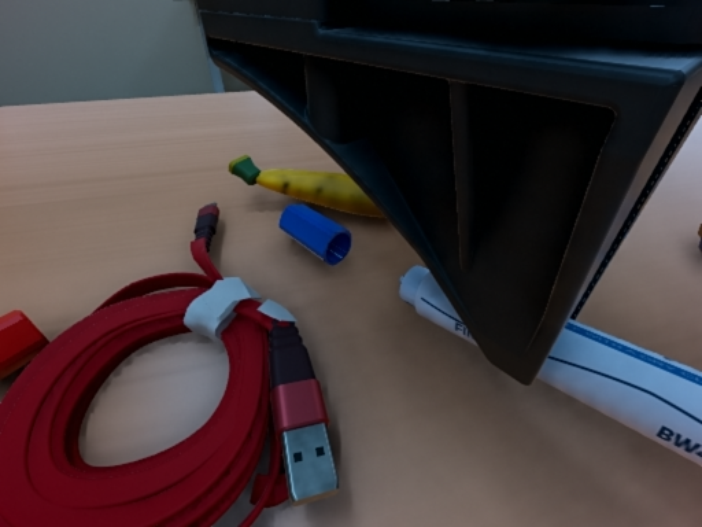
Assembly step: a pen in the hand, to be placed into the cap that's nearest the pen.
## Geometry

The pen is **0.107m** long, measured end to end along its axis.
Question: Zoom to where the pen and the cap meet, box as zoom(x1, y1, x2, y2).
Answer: zoom(290, 160, 480, 350)
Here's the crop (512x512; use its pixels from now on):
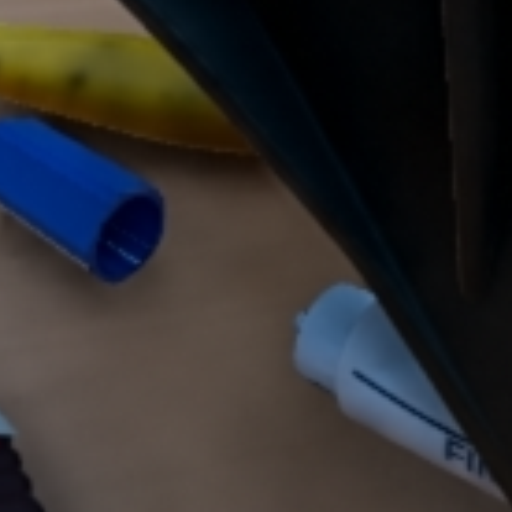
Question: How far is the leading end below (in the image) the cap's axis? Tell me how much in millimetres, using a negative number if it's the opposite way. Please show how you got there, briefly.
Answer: Leading end at (298, 318), cap at (128, 236)
Gap along the axis ≈ 31.9 mm
Pushed straight in, it lands at (136, 217)
Its miss has a component of 19.7 px up in the image
Scale that way ≈ 6.43 px/mm
Offset = 19.7 / 6.43 = 3.1 mm
Final answer: -3.1
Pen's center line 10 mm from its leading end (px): (357, 346)
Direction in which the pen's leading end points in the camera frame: [-0.68, -0.34, 0.65]
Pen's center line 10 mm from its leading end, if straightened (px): (357, 355)
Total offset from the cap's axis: 3.2 mm
